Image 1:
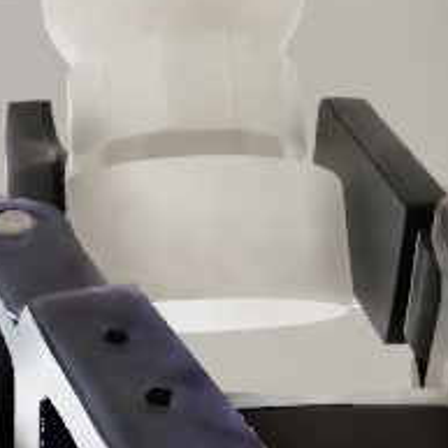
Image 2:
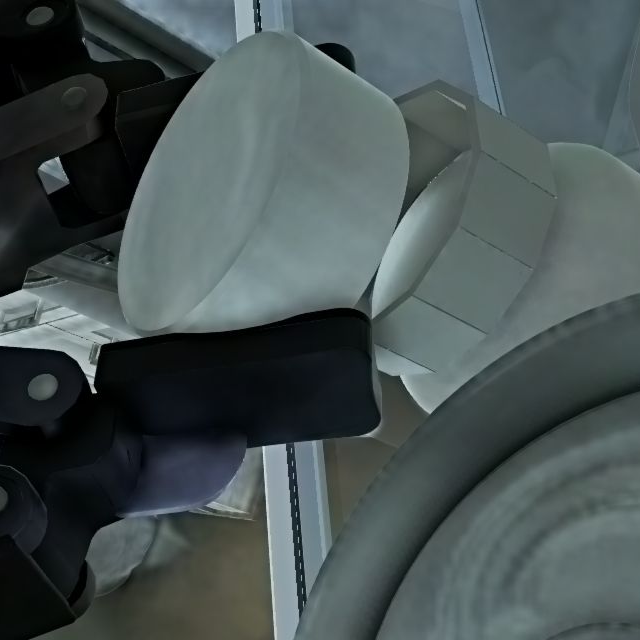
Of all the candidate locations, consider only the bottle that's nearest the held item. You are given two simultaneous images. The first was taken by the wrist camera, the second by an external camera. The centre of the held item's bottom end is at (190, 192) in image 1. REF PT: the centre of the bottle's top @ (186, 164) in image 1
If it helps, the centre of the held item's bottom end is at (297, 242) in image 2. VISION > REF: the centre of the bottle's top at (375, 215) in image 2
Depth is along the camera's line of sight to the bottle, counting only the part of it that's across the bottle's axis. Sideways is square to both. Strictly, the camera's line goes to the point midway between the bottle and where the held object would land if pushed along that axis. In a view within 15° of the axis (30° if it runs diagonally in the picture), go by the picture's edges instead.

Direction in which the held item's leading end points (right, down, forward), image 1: [-0.02, -0.93, 0.36]
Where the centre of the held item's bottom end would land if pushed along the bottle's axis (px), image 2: (332, 260)
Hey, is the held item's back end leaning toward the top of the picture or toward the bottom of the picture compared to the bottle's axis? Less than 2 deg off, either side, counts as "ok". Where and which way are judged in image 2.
ok
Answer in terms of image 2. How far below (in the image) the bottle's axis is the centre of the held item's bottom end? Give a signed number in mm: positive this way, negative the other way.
8
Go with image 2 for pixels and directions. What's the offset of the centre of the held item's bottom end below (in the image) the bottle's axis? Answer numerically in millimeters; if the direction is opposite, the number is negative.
8
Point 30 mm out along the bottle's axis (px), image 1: (201, 356)
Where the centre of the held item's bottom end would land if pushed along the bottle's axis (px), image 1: (187, 148)
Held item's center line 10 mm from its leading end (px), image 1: (195, 258)
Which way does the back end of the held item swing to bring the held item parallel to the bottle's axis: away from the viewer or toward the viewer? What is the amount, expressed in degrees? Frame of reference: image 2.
Away, 1 deg
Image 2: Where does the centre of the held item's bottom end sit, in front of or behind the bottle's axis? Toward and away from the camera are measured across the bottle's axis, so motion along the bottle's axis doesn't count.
Behind
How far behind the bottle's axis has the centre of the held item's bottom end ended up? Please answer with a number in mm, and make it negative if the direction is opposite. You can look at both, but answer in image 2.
4
